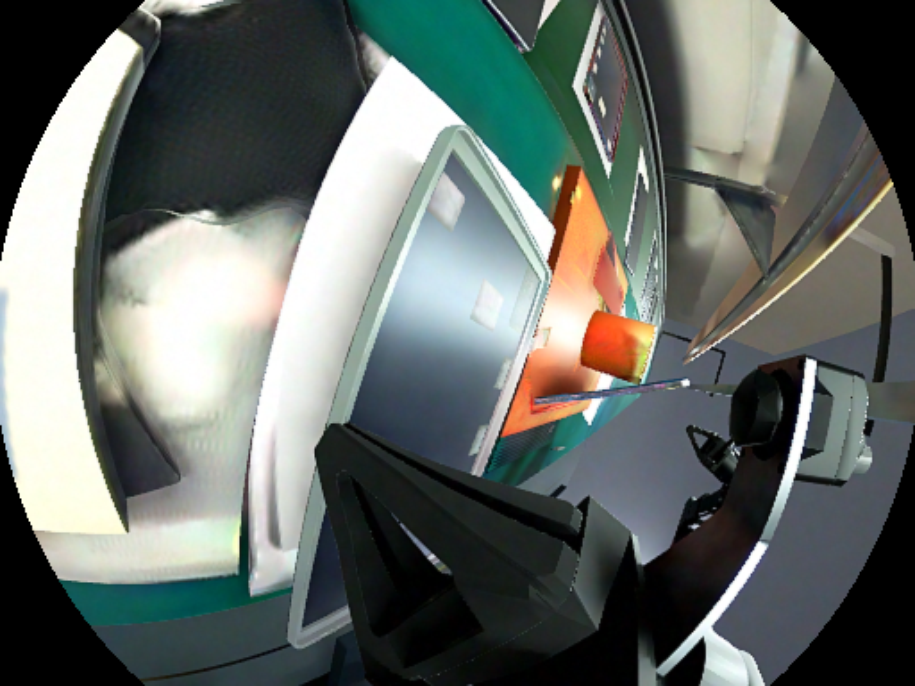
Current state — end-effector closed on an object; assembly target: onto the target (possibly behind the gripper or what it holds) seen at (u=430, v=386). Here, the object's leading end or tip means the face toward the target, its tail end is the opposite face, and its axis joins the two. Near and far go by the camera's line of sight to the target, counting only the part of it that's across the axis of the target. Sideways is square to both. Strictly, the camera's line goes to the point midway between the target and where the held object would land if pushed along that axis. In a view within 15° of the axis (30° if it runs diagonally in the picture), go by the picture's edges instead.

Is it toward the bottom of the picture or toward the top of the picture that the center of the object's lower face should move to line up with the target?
up
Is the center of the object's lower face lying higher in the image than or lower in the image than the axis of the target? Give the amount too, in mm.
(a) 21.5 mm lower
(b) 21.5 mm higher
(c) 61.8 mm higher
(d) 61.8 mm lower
a
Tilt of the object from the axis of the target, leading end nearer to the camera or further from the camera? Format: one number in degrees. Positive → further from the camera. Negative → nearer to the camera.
-6.7
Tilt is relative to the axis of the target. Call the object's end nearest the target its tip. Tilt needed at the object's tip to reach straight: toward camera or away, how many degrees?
Away, 6.7°
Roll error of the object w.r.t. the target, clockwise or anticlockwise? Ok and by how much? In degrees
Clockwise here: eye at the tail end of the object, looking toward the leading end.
clockwise, 5.0 deg
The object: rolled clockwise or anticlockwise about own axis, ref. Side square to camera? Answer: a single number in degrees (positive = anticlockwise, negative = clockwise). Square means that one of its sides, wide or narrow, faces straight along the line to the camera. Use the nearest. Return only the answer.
17.2
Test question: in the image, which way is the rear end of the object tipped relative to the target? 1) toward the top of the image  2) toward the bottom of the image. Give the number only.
1
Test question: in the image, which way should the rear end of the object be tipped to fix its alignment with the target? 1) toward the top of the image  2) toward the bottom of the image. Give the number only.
2
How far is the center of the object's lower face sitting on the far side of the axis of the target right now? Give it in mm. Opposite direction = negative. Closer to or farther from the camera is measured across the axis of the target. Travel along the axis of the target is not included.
-2.2
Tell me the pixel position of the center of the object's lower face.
(437,432)
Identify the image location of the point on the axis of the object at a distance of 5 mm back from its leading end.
(445,436)
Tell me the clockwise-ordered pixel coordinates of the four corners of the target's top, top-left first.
(386,52), (557,231), (455,521), (251,599)
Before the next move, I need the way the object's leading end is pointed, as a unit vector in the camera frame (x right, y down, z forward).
[-0.83, -0.29, 0.47]
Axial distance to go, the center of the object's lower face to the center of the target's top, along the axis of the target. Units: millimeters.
22.4 mm
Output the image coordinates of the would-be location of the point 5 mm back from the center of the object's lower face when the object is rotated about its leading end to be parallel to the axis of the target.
(444,437)
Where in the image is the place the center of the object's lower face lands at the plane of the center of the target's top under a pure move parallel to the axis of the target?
(410,415)
